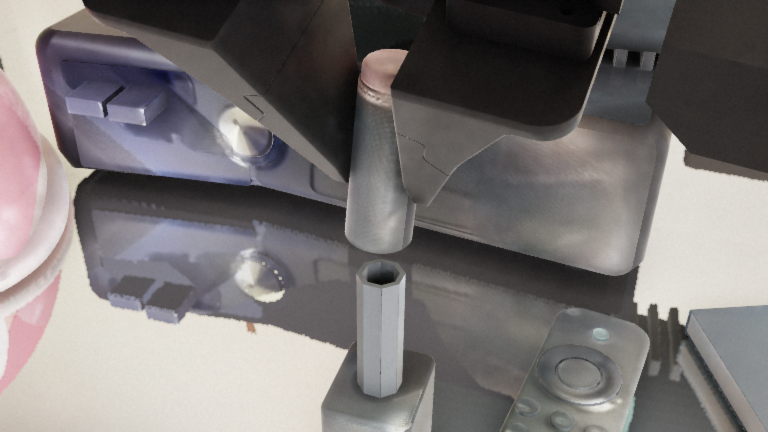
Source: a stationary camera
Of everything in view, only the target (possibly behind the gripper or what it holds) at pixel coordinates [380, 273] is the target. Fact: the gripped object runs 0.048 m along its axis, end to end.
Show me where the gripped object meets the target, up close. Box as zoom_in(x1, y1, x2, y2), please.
zoom_in(270, 100, 550, 380)
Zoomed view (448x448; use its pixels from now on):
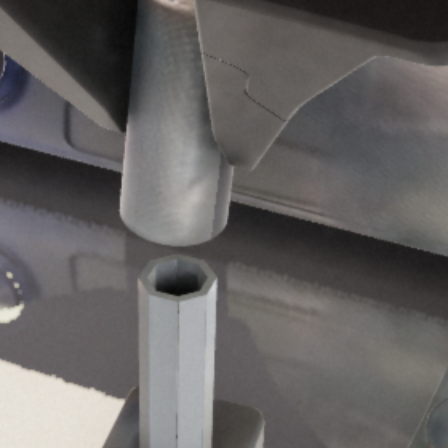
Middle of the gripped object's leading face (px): [173, 212]
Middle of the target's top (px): [177, 277]
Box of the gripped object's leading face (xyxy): [119, 180, 227, 246]
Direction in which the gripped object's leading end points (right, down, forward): [-0.09, 0.81, 0.58]
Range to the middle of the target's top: 22.3 cm
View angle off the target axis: 52°
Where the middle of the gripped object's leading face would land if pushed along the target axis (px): [173, 283]
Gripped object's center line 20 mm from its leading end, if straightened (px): [174, 102]

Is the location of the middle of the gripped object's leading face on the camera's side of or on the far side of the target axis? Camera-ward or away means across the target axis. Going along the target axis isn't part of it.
Camera's side

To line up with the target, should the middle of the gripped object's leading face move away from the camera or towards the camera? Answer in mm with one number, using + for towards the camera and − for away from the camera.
-1.8

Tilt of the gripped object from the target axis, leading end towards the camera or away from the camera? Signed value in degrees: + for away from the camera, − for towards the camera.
2

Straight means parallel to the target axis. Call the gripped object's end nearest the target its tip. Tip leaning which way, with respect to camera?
Away from the camera.

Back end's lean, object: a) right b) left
a

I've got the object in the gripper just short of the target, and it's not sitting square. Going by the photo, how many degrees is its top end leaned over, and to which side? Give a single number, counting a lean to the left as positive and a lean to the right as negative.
-4°
